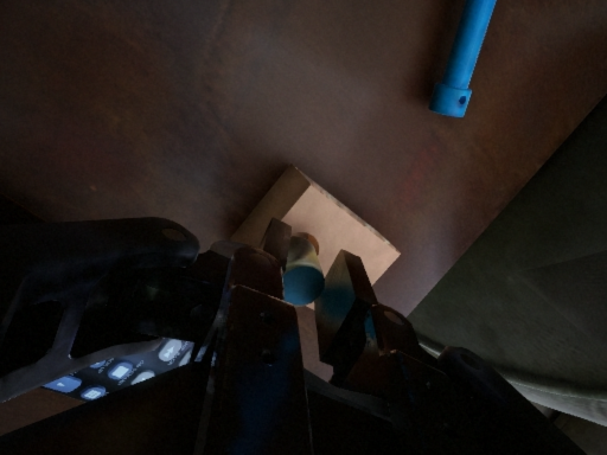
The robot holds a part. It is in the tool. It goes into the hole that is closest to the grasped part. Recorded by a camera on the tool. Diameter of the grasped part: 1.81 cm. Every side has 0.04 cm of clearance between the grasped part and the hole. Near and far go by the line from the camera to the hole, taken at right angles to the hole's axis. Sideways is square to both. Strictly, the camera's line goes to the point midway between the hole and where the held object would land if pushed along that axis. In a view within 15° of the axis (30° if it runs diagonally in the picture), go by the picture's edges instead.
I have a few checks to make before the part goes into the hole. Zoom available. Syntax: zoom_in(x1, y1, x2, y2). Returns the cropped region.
zoom_in(230, 190, 350, 310)
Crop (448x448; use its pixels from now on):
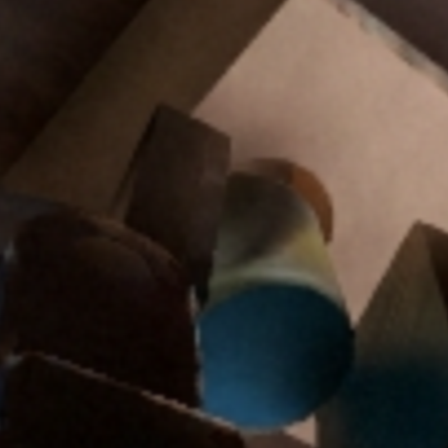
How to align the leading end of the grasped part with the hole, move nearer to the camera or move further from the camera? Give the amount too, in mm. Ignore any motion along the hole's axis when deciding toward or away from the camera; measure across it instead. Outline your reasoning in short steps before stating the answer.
Leading end at x=230, y=245, hole at x=248, y=238
Gap along the axis ≈ 2.7 mm
Pushed straight in, it lands at x=221, y=231
Its miss has a component of 20.5 px nearer to the camera
Scale that way ≈ 7.69 px/mm
Offset = 20.5 / 7.69 = 2.7 mm
Final answer: Further, 2.7 mm
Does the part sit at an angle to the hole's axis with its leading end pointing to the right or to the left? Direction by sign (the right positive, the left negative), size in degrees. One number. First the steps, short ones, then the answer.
Leading end at x=230, y=245
10 mm back along its center line: x=244, y=305
If it were straight, that would be at x=266, y=301
The difference has a component of 20.3 px to the left
At about 10.67 px/mm, that's 20.3 / 10.67 = 1.9 mm
Its back end leans asin(1.9 / 10) = 11° that way, so its leading end points to the right
Final answer: 11
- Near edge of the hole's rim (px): x=207, y=176
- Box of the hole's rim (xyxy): [159, 158, 333, 314]
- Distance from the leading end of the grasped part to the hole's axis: 3.3 mm
